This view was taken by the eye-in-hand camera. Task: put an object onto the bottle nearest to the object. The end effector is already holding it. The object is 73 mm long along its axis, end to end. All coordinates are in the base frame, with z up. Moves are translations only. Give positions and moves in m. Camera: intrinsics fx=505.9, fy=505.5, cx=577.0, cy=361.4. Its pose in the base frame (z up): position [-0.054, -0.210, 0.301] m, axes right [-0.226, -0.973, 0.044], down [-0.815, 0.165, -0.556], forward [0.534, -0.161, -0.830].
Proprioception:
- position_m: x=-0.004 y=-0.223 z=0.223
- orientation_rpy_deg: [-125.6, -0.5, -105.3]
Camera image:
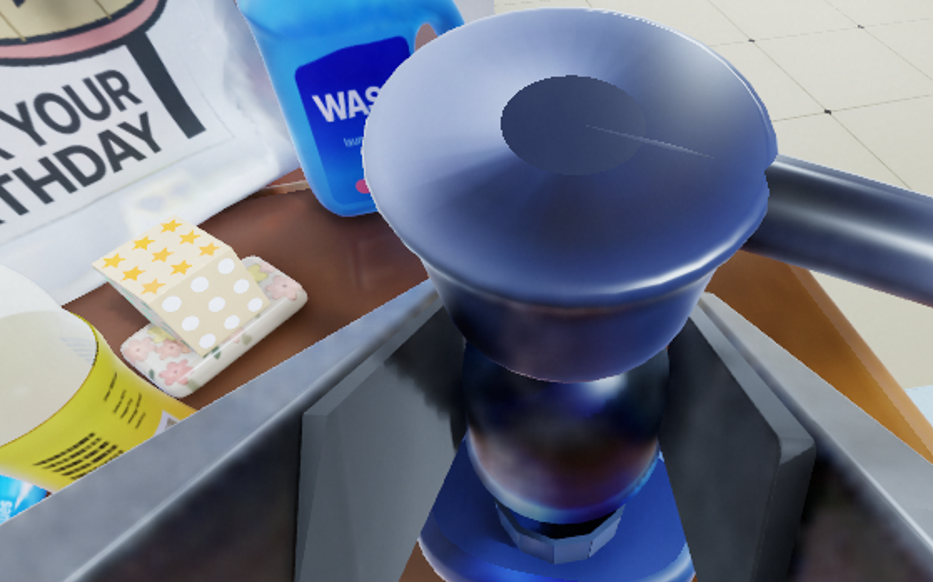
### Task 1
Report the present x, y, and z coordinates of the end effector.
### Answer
x=-0.004 y=-0.223 z=0.223
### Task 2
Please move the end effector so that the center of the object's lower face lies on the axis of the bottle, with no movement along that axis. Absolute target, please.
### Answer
x=-0.010 y=-0.222 z=0.223
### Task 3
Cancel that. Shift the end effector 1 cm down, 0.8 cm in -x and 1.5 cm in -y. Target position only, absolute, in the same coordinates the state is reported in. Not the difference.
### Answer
x=-0.012 y=-0.238 z=0.213
